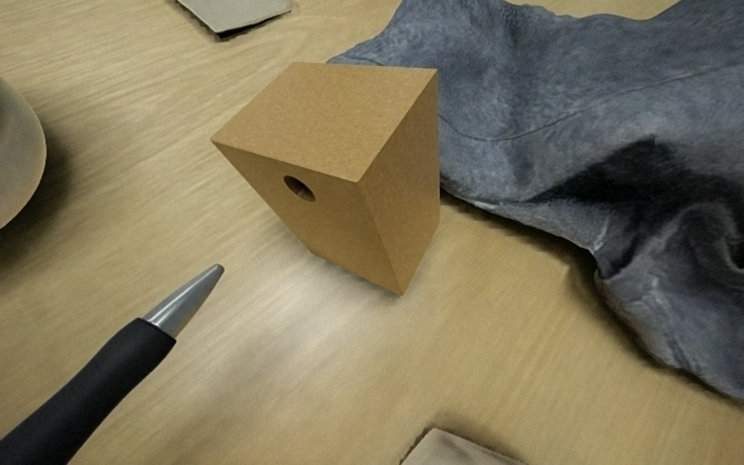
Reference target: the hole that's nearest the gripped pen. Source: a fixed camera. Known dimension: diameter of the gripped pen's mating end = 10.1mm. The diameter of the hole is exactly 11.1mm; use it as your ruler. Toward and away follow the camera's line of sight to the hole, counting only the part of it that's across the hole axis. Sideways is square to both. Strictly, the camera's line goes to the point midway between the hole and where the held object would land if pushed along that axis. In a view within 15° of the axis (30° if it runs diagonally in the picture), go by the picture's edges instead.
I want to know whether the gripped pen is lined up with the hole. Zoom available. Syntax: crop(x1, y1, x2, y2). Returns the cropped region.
crop(10, 85, 390, 465)
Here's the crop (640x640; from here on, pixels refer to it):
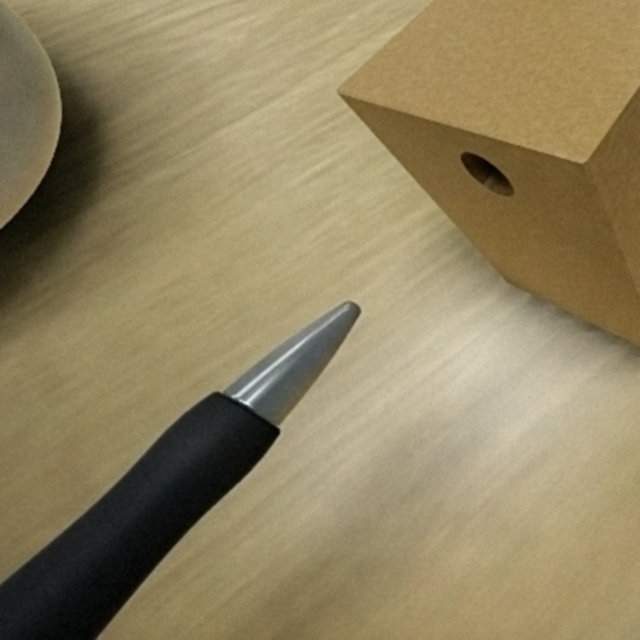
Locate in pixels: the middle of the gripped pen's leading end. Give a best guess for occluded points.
(355, 305)
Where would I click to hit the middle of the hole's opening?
(487, 175)
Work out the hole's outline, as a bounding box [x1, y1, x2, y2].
[460, 152, 514, 196]
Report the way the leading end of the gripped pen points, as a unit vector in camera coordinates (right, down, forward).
[0.41, -0.68, 0.61]
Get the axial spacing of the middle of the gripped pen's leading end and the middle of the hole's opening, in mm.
29.3 mm
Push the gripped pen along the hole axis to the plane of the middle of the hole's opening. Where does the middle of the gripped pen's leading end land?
(472, 164)
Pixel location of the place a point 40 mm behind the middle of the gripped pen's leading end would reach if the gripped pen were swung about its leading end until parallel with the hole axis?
(114, 593)
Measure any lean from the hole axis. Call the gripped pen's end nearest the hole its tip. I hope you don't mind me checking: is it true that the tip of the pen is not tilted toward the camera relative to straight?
Yes
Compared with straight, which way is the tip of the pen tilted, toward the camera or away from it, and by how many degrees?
Away from the camera, 15°
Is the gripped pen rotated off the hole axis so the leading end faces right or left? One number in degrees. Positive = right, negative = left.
+5
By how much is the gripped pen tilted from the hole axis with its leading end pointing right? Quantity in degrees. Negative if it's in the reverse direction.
+5
